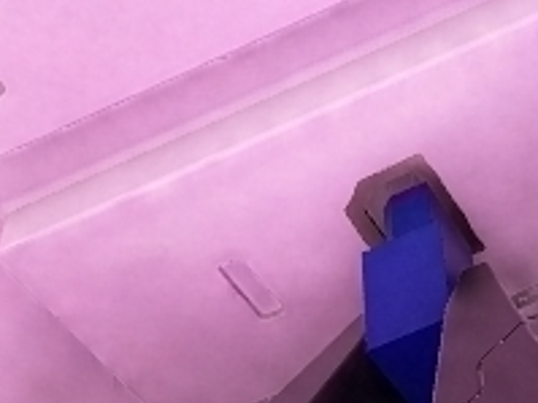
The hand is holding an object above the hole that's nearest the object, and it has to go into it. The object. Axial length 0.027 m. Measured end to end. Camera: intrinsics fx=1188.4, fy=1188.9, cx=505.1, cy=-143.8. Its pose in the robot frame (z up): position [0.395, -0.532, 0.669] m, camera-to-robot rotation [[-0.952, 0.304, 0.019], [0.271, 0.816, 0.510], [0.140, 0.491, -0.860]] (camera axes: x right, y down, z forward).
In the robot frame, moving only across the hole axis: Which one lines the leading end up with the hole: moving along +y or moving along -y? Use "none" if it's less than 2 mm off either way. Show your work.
Move right ≈ -2.2 mm, along [-0.97, 0.24, 0.00]
Move to the far side ≈ -0.5 mm, along [0.24, 0.97, 0.00]
y: -2.2 × 0.24 + -0.5 × 0.97 = -1.0 mm
Answer: none
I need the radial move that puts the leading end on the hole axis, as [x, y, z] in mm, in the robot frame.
[2.0, -1.0, 0.0]
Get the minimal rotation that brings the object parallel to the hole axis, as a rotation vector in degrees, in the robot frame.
[0, 0, 0]
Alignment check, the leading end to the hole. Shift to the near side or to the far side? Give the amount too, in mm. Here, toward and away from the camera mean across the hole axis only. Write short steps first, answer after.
Leading end at (425, 225), hole at (410, 221)
Gap along the axis ≈ 0.7 mm
Pushed straight in, it lands at (424, 222)
Its miss has a component of 2.4 px to the far side
Scale that way ≈ 4.73 px/mm
Offset = 2.4 / 4.73 = 0.5 mm
Answer: near side, 0.5 mm
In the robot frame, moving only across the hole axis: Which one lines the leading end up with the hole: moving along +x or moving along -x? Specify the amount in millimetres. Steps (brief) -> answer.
Move right ≈ -2.2 mm, along [-0.97, 0.24, 0.00]
Move to the far side ≈ -0.5 mm, along [0.24, 0.97, 0.00]
x: -2.2 × -0.97 + -0.5 × 0.24 = 2.0 mm
Answer: +x, 2.0 mm
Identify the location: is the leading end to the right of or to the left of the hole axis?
right
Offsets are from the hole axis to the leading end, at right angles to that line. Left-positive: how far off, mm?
-2.2 mm
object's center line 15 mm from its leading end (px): (434, 306)
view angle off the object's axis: 47°
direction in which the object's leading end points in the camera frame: [-0.14, -0.49, 0.86]
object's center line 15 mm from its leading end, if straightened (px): (434, 307)
